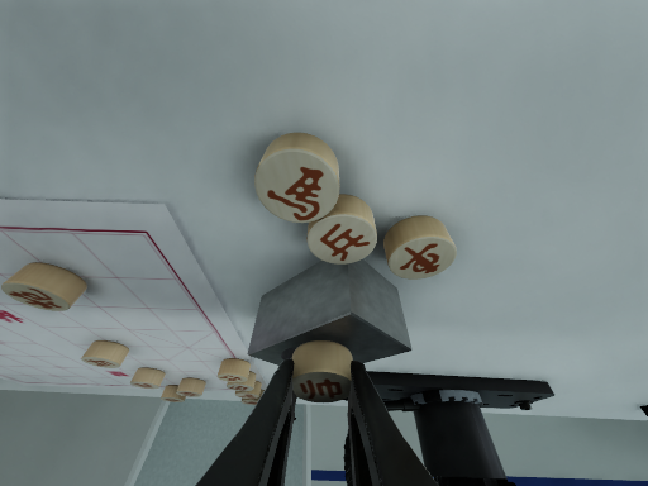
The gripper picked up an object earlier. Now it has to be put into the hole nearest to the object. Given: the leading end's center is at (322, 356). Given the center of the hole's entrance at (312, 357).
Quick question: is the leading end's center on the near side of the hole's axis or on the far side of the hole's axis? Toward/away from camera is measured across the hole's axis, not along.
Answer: Near side
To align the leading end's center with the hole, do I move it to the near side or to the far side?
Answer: Far side
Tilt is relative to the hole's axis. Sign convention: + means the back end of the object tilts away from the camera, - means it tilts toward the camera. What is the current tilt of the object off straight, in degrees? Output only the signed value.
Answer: -10
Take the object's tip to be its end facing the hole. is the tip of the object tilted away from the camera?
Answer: yes
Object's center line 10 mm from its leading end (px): (321, 382)
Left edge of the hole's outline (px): (281, 356)
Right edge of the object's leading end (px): (352, 357)
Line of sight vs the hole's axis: 71°
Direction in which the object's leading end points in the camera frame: [0.02, -0.56, 0.83]
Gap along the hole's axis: 4.0 mm
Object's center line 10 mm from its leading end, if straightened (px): (321, 383)
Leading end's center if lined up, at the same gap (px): (311, 366)
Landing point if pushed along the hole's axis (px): (322, 346)
